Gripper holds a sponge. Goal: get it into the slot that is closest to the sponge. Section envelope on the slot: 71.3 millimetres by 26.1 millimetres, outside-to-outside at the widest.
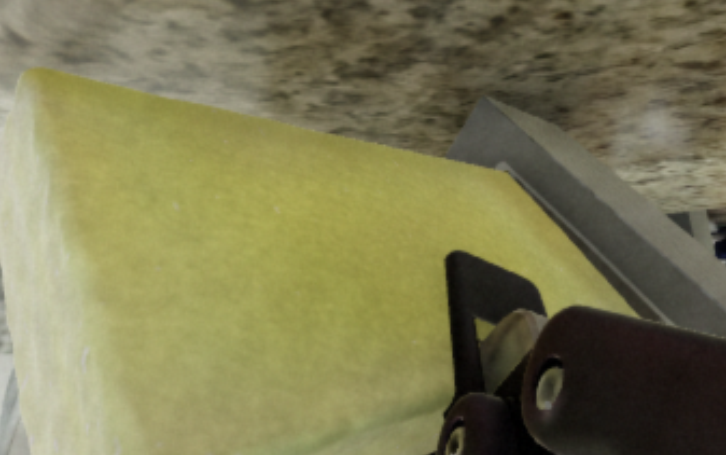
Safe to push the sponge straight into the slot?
No. Twist the sponge 4 deg anticlockwise, as seen from its back end. Then guide it straight in.
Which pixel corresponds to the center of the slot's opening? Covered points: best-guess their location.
[554, 271]
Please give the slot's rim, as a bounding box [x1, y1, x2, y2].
[464, 166, 672, 397]
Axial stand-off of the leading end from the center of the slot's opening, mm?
1.2 mm
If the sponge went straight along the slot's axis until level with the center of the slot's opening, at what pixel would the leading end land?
[555, 270]
